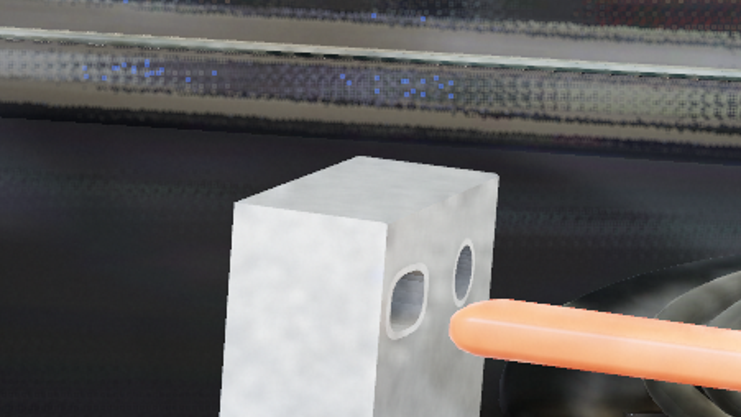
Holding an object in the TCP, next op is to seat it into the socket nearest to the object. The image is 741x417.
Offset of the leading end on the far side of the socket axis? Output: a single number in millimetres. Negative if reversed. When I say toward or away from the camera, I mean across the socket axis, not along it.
-7.1

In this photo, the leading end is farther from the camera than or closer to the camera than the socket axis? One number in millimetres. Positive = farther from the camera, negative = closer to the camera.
-7.1

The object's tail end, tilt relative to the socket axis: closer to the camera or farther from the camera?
closer

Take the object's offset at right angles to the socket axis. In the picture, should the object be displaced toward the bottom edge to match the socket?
No

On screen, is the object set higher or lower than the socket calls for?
lower
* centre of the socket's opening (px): (407, 300)
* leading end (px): (460, 323)
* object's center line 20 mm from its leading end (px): (569, 338)
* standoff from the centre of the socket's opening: 11.8 mm
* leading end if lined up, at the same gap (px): (474, 310)
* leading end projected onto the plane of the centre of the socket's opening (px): (392, 313)
